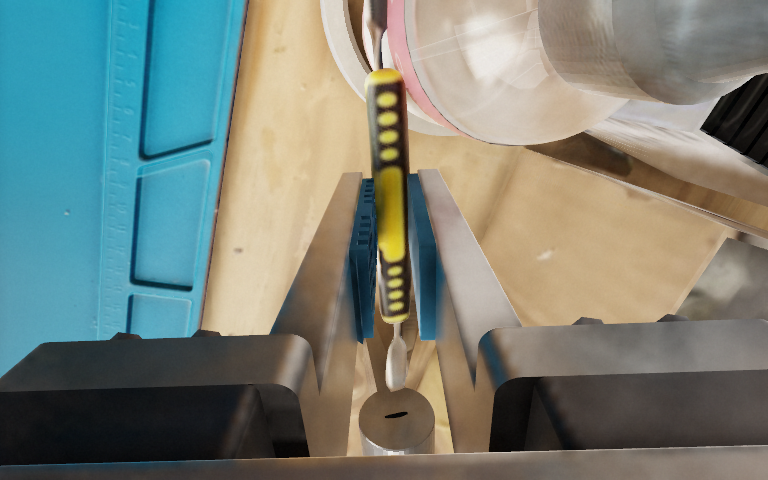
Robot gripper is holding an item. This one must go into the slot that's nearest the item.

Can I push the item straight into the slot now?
No. Swing the item's back end 3° farther from the camera, pivoting on its leading end. Shift the item 0.6 mm left and 5.1 mm closer to the camera. Then slide it straight in.
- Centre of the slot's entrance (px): [396, 415]
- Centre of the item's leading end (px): [396, 390]
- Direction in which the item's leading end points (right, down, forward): [0.04, 0.88, 0.47]
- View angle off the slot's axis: 40°
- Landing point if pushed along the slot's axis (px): [397, 404]
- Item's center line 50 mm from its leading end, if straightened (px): [391, 279]
